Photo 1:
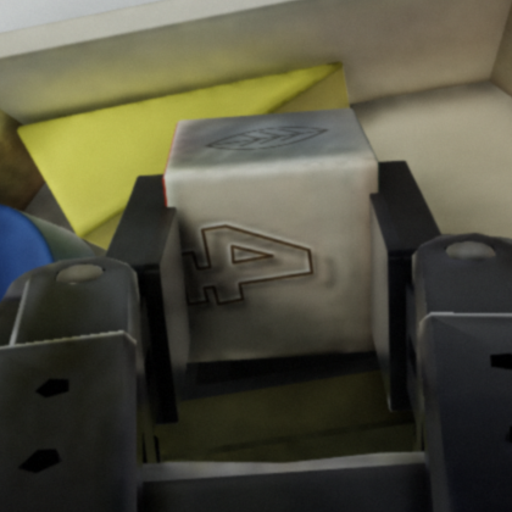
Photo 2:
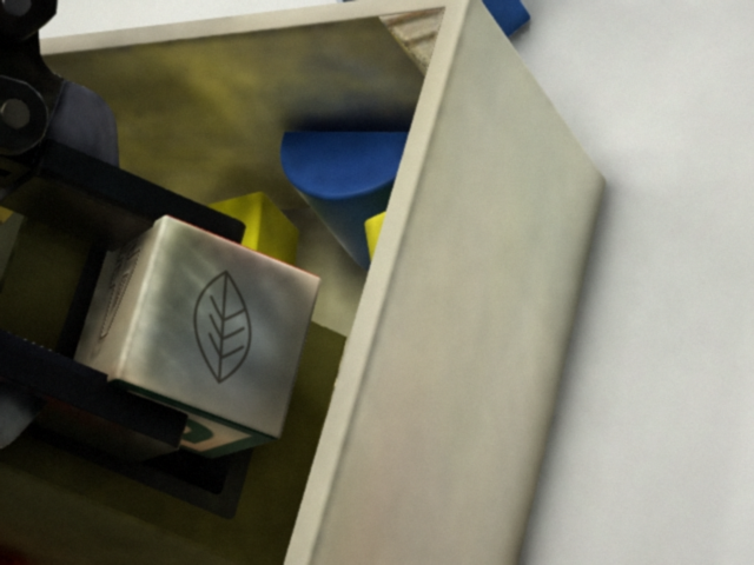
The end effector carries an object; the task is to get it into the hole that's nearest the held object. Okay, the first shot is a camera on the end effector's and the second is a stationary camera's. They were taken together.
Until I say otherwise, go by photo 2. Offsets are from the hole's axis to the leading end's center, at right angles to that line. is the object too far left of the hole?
yes

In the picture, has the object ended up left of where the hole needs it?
Yes

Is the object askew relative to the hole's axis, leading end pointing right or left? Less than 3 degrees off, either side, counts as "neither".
neither

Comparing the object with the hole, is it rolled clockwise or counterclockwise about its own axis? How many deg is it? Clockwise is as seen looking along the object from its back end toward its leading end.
counterclockwise, 3.8 degrees

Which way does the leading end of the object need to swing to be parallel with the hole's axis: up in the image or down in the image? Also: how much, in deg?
down, 8.9 degrees

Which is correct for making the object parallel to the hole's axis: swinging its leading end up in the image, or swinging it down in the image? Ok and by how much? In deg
down, 8.9 degrees

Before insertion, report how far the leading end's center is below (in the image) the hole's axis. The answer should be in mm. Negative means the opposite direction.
-3.6
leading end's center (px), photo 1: (277, 313)
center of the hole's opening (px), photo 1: (298, 315)
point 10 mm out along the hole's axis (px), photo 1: (286, 262)
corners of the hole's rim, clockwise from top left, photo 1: (212, 287), (386, 256), (407, 351), (193, 387)
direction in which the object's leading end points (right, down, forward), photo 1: [0.07, 0.93, 0.37]
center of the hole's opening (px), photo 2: (162, 379)
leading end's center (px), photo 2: (158, 354)
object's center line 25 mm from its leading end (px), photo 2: (214, 331)
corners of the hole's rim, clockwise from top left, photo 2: (104, 264), (265, 337), (220, 496), (51, 425)
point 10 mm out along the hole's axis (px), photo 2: (184, 362)
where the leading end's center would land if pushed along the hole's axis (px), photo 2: (153, 359)
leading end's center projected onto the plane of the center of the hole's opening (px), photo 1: (280, 326)
